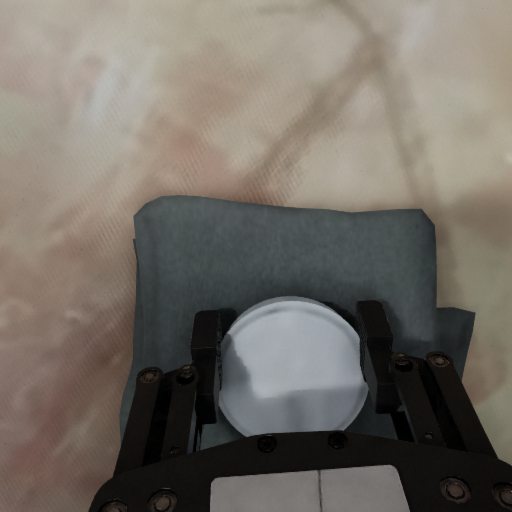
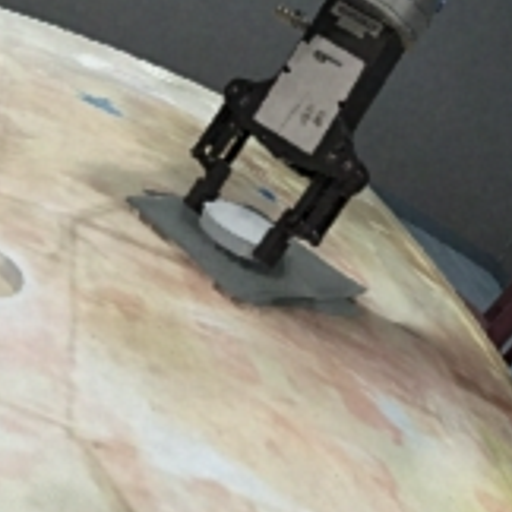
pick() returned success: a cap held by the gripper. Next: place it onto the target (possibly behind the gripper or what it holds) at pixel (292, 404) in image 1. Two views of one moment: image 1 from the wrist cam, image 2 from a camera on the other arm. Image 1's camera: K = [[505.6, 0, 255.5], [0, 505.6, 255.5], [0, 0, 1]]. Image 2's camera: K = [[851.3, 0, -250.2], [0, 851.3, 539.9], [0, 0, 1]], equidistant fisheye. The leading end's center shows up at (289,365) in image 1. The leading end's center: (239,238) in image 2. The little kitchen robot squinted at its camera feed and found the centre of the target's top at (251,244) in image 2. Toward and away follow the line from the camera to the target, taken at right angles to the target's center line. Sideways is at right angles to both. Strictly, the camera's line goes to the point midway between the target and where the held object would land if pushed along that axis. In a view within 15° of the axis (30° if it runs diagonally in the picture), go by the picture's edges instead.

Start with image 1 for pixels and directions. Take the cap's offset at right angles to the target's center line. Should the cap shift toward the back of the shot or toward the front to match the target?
Toward the back

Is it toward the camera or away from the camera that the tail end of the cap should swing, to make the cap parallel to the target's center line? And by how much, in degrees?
away, 3°
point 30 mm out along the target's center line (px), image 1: (299,455)
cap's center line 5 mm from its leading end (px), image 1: (290,371)
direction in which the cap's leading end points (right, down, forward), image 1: [0.00, -0.18, 0.98]
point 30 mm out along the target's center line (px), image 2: (272,200)
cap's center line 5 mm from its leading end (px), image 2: (242,230)
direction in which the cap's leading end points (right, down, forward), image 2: [-0.08, 0.64, 0.76]
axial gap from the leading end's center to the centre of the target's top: 4 mm
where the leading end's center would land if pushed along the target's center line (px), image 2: (236,244)
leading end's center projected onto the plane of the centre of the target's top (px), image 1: (288,360)

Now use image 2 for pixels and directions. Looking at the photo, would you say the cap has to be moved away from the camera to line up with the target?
Yes

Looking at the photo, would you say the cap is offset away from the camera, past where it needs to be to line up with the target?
No

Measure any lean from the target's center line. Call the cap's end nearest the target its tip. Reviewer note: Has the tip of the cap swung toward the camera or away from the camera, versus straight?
The tip has swung 3° away from the camera.

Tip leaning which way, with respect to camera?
Away from the camera.
